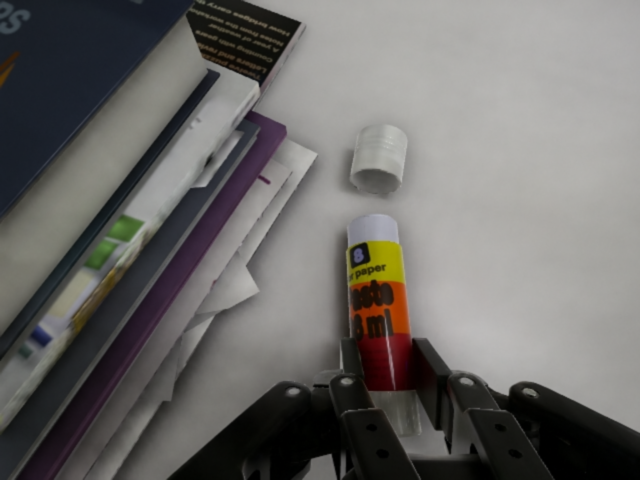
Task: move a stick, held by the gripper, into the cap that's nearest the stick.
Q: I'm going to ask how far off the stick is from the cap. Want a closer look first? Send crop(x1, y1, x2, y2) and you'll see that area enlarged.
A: crop(180, 90, 560, 470)
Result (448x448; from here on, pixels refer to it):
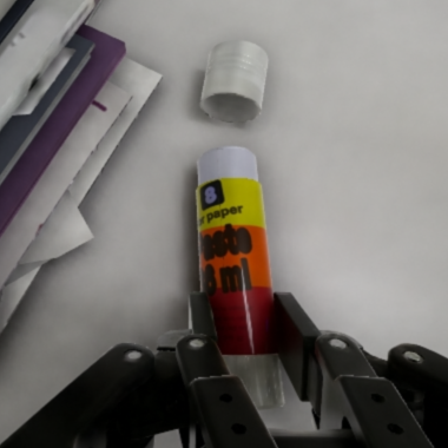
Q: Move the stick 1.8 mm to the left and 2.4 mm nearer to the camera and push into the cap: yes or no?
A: No. Tilt the stick's rear end 12° to the left, pivoting on its leading end. Then make that move, and guide it straight in.
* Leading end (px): (225, 156)
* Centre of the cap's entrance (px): (229, 108)
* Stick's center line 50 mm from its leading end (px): (234, 265)
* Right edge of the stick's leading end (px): (252, 155)
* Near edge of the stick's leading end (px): (227, 145)
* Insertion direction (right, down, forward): [0.20, -0.93, 0.31]
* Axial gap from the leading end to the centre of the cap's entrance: 23.6 mm
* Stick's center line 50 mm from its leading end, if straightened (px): (208, 263)
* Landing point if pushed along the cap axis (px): (233, 111)
